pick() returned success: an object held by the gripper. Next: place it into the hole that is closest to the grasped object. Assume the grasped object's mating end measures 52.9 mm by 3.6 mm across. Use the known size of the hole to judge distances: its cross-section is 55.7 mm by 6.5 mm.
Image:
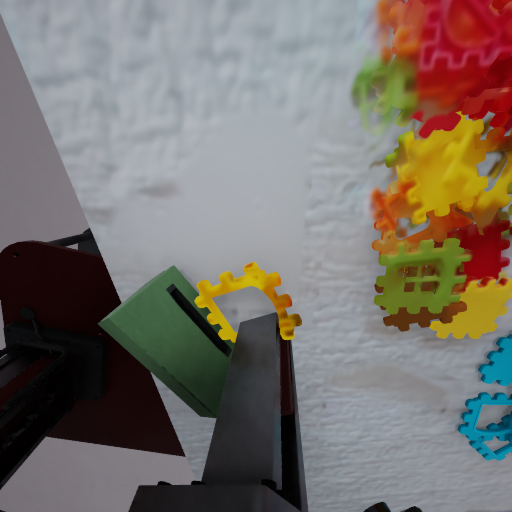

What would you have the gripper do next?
Tilt the object's tail end 12 degrees to the near side, pivoting on its leading end. Then guide it straight in.
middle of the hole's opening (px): (201, 322)
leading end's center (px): (209, 319)
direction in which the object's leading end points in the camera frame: [-0.88, 0.32, 0.36]
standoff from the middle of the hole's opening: 8.5 mm
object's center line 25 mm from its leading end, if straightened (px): (238, 311)
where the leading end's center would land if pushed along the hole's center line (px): (200, 322)
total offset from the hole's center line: 0.4 mm
